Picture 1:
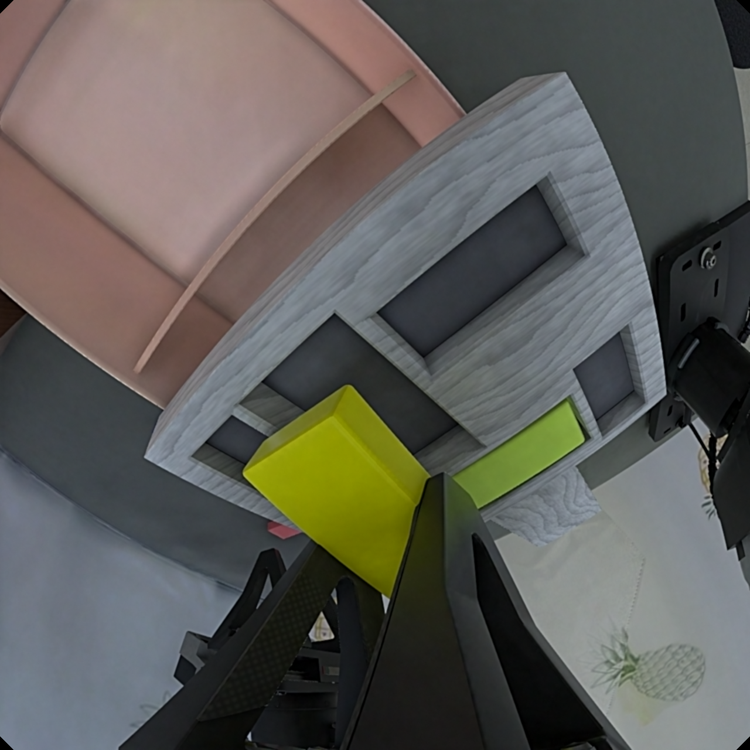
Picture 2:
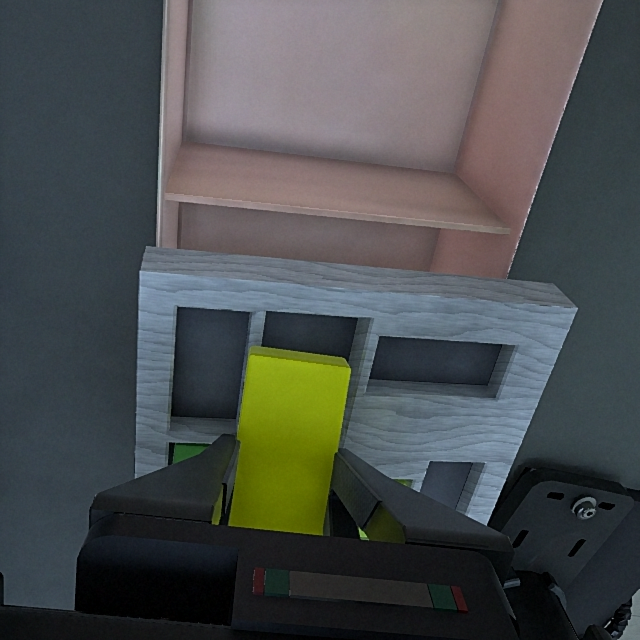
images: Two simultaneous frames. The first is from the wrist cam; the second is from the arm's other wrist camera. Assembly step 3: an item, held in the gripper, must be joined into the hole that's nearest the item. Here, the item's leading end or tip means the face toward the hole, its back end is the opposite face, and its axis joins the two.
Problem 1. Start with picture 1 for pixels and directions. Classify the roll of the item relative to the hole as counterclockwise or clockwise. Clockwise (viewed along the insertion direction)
Clockwise
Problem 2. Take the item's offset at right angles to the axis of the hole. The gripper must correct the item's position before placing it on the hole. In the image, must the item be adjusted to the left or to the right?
To the right
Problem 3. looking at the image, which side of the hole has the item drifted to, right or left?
left
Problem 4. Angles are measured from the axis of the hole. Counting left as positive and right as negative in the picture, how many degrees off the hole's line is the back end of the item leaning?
17°
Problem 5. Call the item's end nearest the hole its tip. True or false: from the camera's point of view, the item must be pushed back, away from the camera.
False
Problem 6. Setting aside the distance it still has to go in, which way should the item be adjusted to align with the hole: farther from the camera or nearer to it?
Nearer
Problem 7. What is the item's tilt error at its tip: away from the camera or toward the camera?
The tip is off by 15° away from the camera.
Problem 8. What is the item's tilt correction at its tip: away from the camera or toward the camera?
The tip needs 15° toward the camera.
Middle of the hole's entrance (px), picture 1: (376, 431)
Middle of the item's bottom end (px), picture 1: (384, 499)
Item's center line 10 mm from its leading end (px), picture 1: (377, 529)
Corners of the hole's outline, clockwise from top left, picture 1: (234, 406), (334, 311), (486, 447), (401, 500)
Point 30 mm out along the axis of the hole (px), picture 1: (400, 540)
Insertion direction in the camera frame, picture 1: [-0.15, -0.60, 0.78]
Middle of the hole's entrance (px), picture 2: (304, 398)
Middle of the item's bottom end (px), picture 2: (284, 445)
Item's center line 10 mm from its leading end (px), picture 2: (285, 457)
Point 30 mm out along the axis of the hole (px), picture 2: (316, 466)
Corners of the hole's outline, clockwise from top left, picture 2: (264, 310), (373, 318), (336, 472), (242, 470)
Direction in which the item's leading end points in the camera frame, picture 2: [-0.09, -0.15, 0.98]
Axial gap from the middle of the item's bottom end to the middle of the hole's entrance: 13.7 mm
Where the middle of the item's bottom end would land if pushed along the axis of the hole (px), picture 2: (280, 415)
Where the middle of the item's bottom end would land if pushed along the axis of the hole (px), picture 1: (375, 456)
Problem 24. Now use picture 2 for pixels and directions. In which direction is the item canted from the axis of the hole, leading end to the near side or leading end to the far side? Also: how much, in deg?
Far side, 22°
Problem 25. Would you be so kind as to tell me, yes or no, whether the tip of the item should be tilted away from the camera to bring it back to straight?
No
